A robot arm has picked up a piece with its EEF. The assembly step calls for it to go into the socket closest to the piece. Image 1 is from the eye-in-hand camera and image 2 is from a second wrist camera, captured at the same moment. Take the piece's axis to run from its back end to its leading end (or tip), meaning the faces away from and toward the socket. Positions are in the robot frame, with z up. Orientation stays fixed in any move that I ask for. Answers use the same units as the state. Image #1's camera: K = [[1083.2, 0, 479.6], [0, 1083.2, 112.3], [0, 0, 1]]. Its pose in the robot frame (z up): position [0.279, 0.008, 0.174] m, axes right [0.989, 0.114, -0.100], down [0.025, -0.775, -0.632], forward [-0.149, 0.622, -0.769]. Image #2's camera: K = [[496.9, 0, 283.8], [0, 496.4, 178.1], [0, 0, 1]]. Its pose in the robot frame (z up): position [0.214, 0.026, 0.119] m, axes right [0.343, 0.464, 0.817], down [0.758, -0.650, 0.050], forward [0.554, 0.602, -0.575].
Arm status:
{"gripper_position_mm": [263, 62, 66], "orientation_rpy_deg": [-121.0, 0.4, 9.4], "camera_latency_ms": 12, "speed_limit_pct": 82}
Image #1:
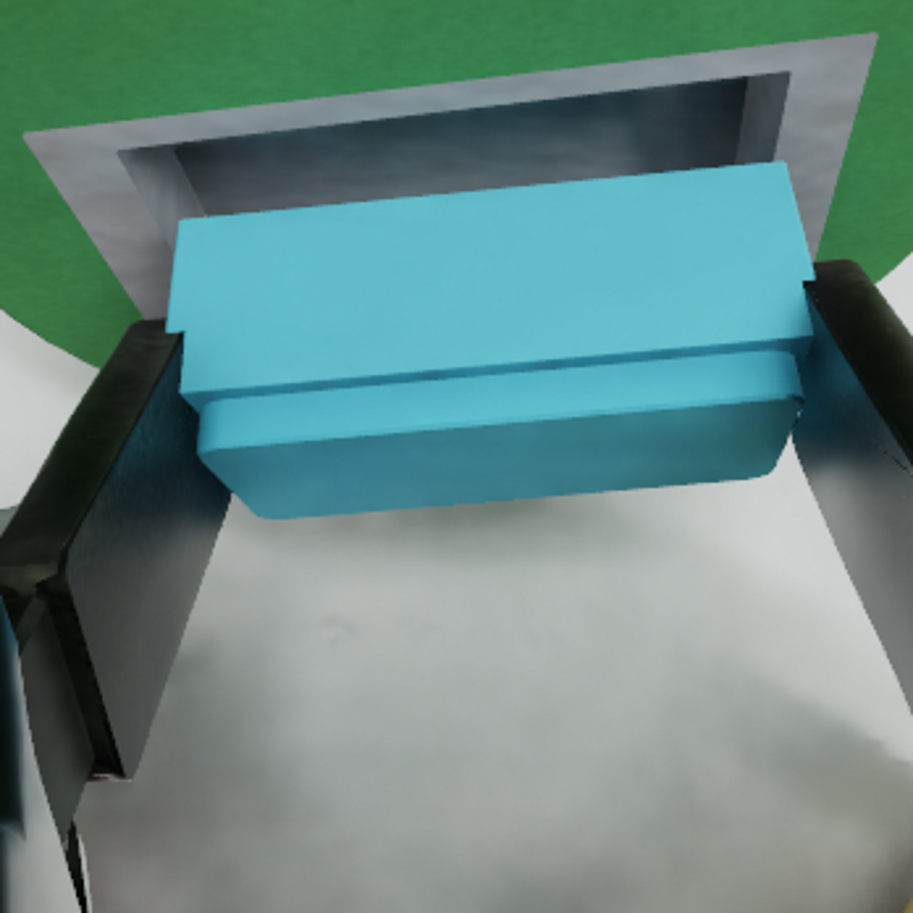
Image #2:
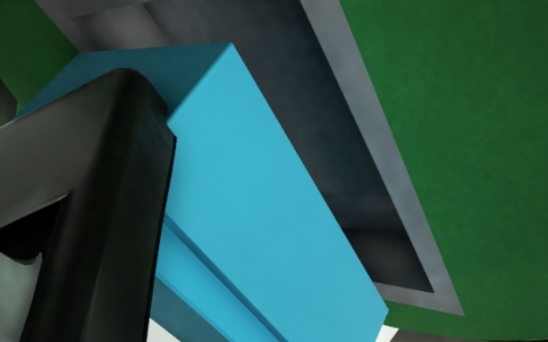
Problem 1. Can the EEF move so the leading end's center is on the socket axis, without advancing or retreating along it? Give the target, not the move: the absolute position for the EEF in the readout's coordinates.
[261, 62, 71]
